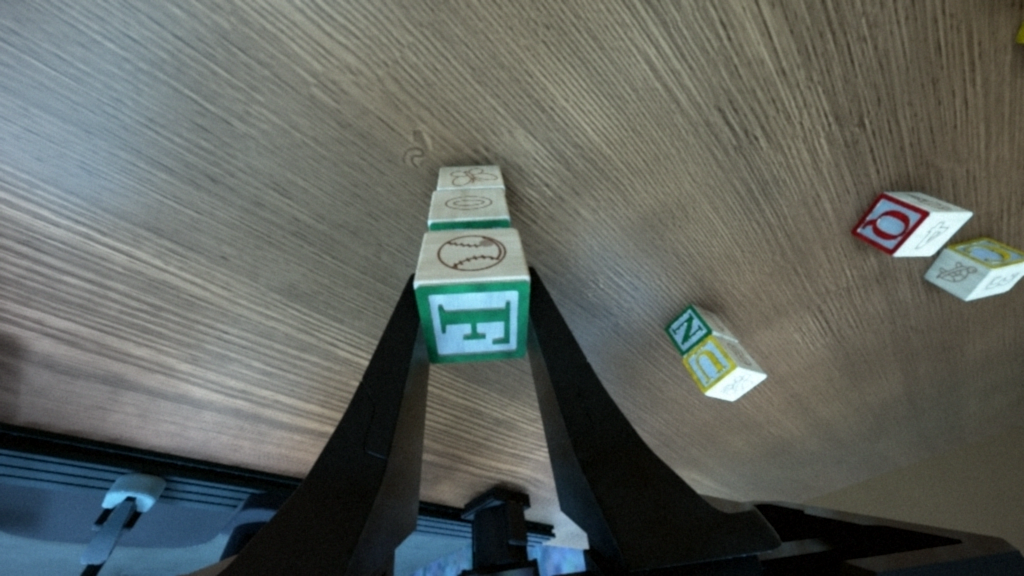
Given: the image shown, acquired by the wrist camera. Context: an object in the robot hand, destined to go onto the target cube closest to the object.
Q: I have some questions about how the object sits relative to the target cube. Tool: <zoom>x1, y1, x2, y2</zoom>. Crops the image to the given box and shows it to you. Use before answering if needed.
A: <zoom>290, 150, 520, 380</zoom>
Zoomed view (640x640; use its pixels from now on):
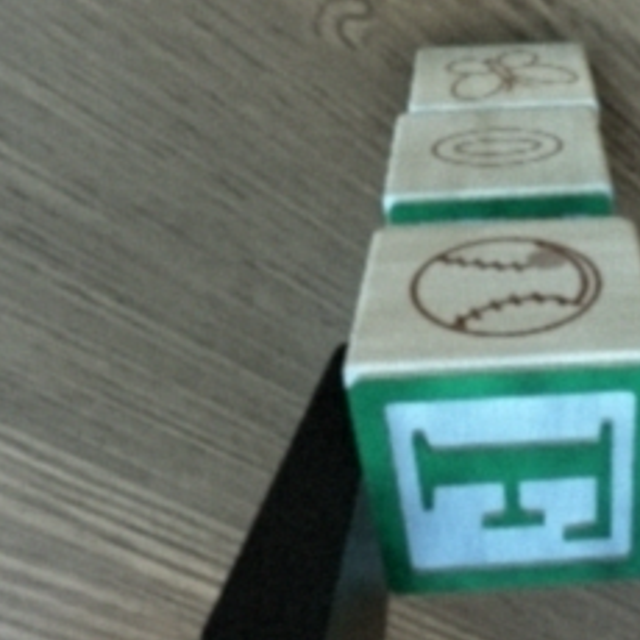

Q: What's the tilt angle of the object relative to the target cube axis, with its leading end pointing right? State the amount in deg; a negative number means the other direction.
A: 1

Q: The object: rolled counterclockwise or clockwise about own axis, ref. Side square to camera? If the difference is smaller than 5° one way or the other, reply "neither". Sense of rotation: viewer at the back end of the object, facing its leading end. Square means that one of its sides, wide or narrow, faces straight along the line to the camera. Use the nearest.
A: neither

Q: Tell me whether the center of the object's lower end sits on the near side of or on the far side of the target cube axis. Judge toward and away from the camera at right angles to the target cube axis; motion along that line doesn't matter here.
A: near side

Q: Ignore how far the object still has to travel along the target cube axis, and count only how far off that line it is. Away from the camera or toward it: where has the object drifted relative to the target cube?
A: Toward it

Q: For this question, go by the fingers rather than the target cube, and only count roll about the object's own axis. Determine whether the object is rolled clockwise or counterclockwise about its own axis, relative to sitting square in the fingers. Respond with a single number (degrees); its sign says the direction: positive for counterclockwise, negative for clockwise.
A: -1
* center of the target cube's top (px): [507, 293]
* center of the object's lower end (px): [512, 324]
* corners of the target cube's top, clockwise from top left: [384, 204], [612, 192], [612, 370], [414, 383]
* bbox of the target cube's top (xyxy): [384, 192, 612, 383]
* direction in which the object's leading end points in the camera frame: [-0.10, -0.60, 0.79]
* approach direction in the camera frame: [-0.12, -0.62, 0.78]
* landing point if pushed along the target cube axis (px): [510, 270]
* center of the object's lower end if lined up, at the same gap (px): [510, 348]
